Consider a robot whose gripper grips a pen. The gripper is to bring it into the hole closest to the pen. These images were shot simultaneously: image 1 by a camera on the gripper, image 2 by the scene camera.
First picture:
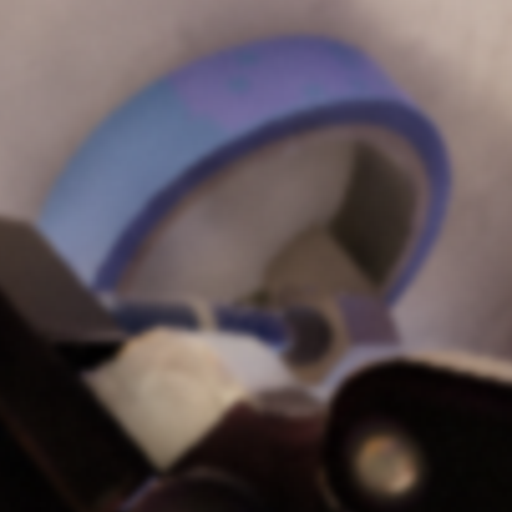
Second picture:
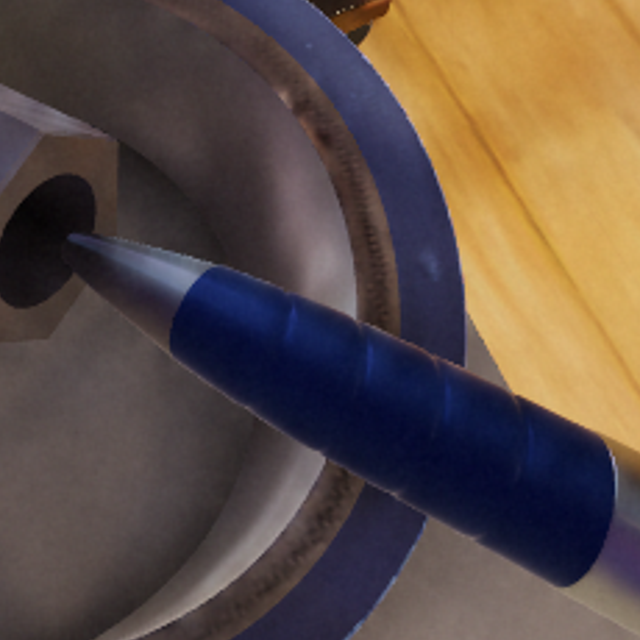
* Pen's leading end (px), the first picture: (290, 334)
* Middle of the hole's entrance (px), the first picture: (300, 335)
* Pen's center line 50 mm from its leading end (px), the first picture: (184, 333)
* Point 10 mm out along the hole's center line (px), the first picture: (283, 335)
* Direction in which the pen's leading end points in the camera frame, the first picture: [0.39, 0.11, 0.91]
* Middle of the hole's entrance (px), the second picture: (46, 241)
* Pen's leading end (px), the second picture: (71, 246)
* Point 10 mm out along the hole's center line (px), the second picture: (136, 289)
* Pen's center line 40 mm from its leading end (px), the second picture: (490, 465)
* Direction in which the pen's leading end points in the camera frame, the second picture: [-0.75, -0.37, 0.54]
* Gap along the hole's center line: 1.5 mm
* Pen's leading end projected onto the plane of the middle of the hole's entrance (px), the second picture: (58, 239)
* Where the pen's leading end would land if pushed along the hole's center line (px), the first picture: (292, 334)
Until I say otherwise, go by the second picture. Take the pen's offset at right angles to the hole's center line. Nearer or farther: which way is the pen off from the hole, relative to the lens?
Farther
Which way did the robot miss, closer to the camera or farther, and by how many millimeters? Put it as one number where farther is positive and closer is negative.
+1.6 mm
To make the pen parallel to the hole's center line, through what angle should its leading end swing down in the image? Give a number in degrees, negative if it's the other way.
0
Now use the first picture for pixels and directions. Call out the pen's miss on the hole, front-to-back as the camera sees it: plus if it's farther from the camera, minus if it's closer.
+1.7 mm
